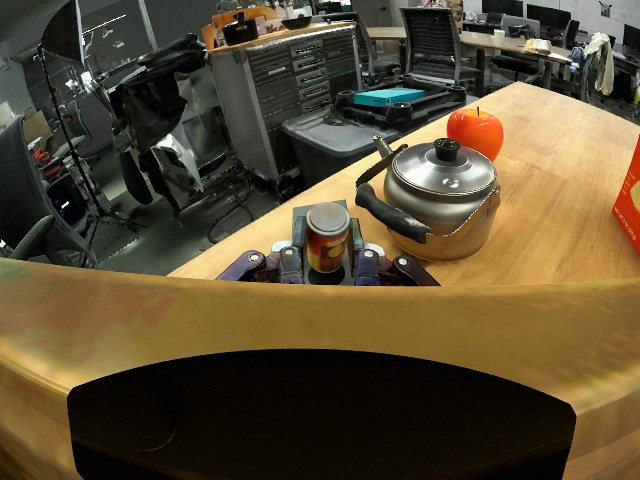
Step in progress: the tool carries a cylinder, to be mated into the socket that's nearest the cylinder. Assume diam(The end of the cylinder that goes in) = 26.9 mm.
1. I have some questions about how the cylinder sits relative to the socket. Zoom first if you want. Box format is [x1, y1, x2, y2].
[250, 170, 390, 310]
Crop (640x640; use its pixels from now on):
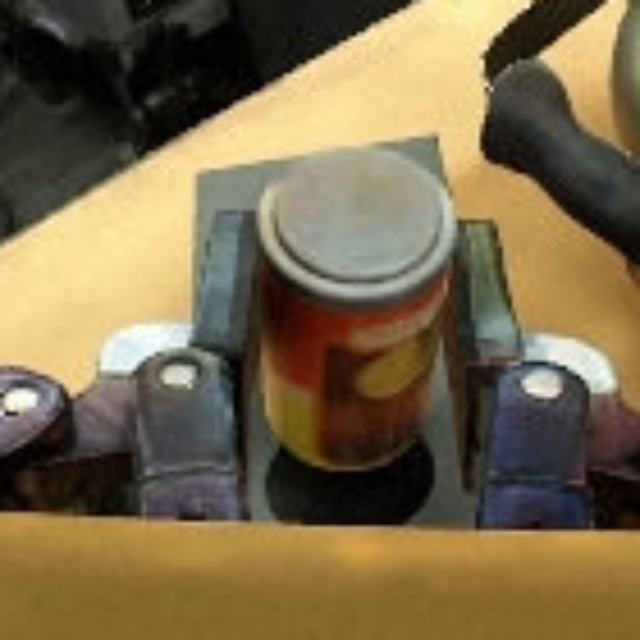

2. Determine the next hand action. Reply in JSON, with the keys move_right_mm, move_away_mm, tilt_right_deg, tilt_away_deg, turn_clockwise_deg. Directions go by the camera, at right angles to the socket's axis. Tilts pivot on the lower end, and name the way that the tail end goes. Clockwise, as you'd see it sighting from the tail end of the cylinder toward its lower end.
{"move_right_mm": -2.0, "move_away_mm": -12.9, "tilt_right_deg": -7, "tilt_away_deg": 15, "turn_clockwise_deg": 0}

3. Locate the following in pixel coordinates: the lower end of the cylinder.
(346, 402)

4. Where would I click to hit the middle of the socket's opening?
(349, 476)

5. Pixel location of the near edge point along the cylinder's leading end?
(358, 473)

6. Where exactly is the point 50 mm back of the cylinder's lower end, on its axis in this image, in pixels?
(358, 213)

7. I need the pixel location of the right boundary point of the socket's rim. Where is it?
(434, 459)

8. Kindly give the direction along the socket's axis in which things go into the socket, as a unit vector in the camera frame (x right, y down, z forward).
[0.15, 0.73, 0.66]

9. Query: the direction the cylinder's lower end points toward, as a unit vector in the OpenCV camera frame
[-0.02, 0.56, 0.83]

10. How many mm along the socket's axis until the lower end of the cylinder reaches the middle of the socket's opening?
3.7 mm

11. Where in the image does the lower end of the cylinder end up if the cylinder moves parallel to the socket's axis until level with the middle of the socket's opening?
(349, 417)

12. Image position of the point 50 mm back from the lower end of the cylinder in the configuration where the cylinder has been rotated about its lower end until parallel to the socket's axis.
(297, 156)

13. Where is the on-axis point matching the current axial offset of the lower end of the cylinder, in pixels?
(346, 461)
